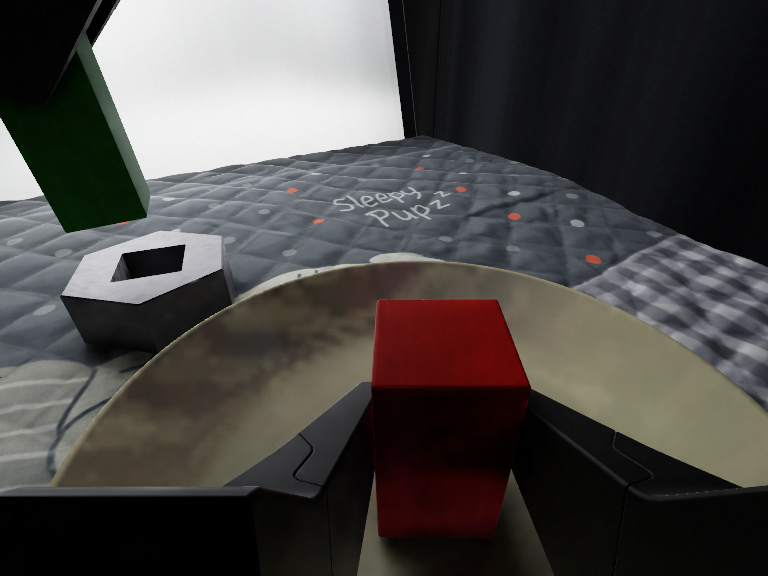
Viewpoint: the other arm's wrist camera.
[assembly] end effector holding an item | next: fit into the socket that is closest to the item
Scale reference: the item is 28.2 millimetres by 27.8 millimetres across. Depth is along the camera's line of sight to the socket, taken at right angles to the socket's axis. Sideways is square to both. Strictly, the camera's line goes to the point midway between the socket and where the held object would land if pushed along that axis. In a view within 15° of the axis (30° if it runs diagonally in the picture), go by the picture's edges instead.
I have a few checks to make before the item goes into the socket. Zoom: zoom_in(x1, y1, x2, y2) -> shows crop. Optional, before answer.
zoom_in(0, 0, 390, 390)
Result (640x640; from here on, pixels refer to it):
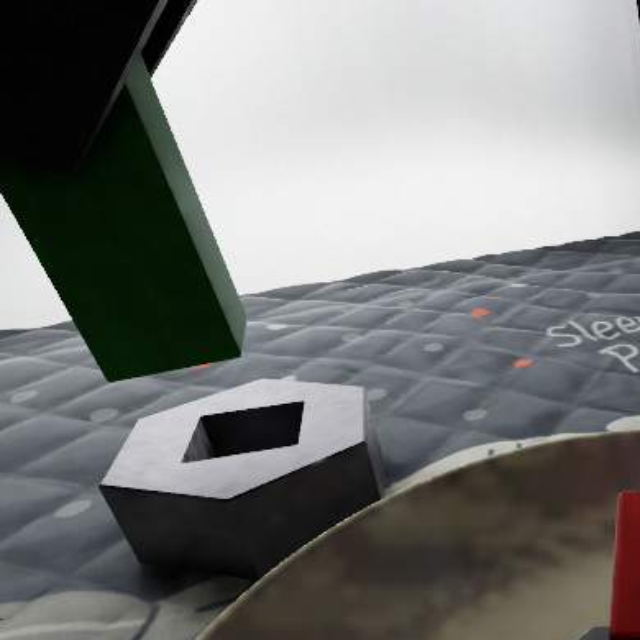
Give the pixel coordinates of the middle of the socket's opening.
[247, 429]
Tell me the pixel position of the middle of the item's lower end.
[184, 348]
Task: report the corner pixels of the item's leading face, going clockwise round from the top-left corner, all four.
[131, 340], [248, 319], [242, 358], [107, 384]
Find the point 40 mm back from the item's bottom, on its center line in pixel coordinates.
[102, 177]
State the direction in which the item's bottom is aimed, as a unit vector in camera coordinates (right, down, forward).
[0.05, 0.82, 0.58]
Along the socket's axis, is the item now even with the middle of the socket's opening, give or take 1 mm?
No
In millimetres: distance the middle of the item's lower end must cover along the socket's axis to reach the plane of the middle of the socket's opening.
31.7 mm
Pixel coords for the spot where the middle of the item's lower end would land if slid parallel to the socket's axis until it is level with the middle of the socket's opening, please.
[227, 456]
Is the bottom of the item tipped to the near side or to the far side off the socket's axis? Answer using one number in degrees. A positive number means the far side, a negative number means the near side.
0
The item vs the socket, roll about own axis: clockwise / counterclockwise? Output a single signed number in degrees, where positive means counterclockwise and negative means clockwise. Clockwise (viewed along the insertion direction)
+3
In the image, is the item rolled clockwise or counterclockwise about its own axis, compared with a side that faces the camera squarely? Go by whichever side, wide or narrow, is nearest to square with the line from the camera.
Clockwise
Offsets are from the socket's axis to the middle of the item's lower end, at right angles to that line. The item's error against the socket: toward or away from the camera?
Toward
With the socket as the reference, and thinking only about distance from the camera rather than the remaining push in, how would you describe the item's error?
Closer to the camera than the target
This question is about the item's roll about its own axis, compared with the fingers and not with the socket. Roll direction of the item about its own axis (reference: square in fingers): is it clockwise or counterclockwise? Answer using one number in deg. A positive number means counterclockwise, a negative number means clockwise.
-1
